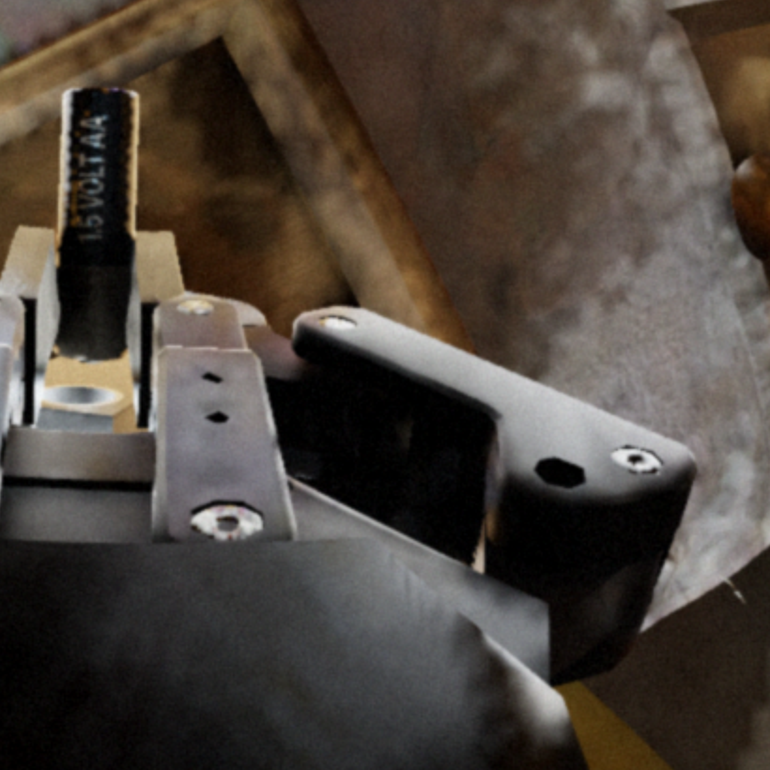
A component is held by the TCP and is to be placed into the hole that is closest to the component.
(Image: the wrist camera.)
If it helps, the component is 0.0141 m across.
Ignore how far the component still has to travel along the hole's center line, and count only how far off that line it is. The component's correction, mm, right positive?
-2.7 mm

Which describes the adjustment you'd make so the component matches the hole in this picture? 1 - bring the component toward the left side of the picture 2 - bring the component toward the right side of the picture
1

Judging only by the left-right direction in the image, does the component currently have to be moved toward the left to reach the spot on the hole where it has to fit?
Yes

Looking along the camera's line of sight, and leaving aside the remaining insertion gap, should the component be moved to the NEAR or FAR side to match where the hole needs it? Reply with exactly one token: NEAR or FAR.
FAR

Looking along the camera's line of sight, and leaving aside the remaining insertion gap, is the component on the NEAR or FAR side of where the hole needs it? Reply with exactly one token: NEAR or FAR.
NEAR

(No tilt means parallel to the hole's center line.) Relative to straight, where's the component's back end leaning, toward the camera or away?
It's leaning away from the camera.

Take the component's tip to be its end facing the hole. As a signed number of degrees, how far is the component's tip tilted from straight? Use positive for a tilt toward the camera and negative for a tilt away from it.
+3°
